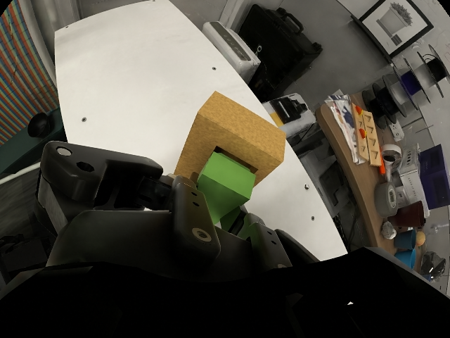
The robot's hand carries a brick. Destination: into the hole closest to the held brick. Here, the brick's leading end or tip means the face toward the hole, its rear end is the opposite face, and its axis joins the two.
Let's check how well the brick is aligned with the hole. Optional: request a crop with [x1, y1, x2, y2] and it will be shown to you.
[170, 100, 310, 240]
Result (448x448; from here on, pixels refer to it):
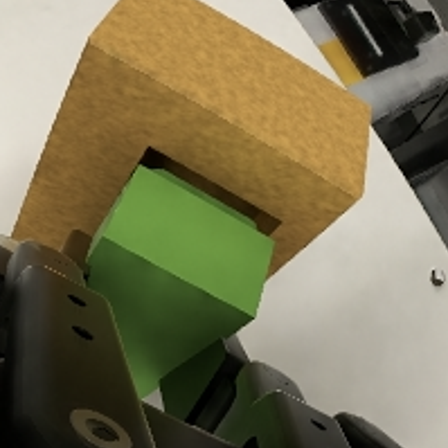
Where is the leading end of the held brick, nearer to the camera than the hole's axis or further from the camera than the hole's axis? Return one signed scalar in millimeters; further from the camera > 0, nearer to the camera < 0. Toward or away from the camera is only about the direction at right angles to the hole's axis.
-2
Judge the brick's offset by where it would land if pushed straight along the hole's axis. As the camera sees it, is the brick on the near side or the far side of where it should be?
the near side
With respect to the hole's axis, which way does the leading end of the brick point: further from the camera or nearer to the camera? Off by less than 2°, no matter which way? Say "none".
none
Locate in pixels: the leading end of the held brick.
x=155, y=258
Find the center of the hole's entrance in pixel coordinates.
x=158, y=257
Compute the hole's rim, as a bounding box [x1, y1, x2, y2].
[66, 145, 283, 334]
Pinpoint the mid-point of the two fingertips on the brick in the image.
x=129, y=307
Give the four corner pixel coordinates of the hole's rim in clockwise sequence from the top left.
x=148, y=145, x=283, y=222, x=165, y=334, x=66, y=282
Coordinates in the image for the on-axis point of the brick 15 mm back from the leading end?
x=135, y=307
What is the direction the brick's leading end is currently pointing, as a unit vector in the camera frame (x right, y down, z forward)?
[0.29, -0.72, 0.63]
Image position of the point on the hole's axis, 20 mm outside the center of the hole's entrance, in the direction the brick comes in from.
x=131, y=322
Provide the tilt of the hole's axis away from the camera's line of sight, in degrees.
54
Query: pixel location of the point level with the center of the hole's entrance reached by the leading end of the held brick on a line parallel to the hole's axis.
x=157, y=252
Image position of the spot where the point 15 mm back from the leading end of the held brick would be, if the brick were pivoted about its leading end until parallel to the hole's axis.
x=135, y=307
